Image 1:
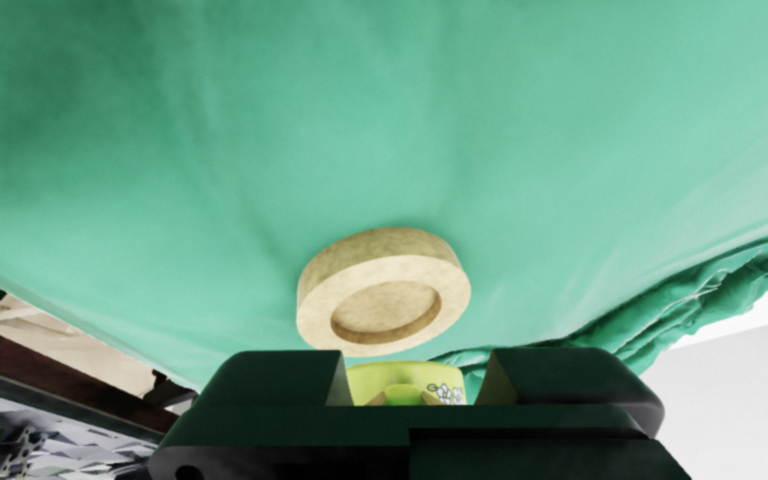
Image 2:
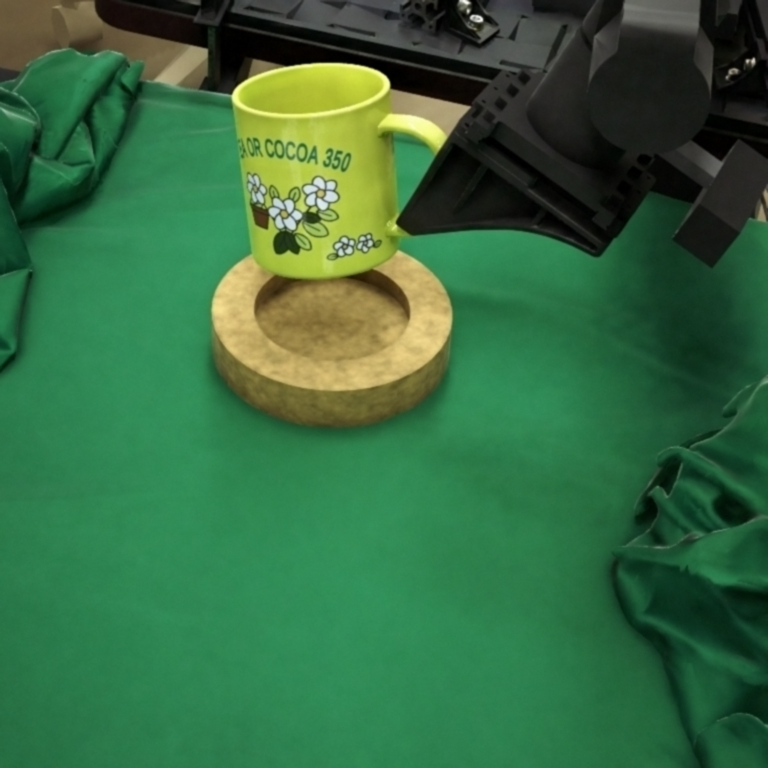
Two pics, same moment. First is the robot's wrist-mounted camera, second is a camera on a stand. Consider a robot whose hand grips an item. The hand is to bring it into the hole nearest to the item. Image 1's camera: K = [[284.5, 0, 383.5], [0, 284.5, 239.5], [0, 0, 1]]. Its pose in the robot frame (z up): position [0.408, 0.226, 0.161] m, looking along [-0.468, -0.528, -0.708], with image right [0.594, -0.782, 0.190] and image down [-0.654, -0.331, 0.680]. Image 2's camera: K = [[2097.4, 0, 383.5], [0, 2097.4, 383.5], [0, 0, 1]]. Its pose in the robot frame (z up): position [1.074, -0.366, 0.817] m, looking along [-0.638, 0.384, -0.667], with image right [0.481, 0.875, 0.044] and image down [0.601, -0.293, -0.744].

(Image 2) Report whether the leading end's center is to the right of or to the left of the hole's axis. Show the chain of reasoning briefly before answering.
Leading end at (326, 250), hole at (332, 309)
Gap along the axis ≈ 42.2 mm
Pushed straight in, it lands at (324, 307)
Its miss has a component of 7.5 px to the left
Scale that way ≈ 1.74 px/mm
Offset = 7.5 / 1.74 = 4.3 mm
Answer: Left

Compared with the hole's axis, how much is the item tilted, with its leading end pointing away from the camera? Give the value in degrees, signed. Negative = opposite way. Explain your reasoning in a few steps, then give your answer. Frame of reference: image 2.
Leading end at (326, 250)
50 mm back along its center line: (318, 167)
If it were straight, that would be at (329, 178)
The difference has a component of 13.7 px further from the camera
At about 1.08 px/mm, that's 13.7 / 1.08 = 12.7 mm
Its rear end leans asin(12.7 / 50) = 15° that way, so its leading end points nearer to the camera
Answer: -15

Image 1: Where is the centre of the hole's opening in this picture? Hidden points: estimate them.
(387, 316)

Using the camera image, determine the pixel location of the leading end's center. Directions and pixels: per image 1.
(400, 371)

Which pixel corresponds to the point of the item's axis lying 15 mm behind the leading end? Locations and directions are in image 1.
(401, 396)

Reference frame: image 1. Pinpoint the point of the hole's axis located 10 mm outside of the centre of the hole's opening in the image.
(390, 327)

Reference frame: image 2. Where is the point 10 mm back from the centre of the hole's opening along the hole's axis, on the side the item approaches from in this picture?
(332, 295)

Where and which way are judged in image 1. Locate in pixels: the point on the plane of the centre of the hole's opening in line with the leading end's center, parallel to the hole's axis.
(388, 319)
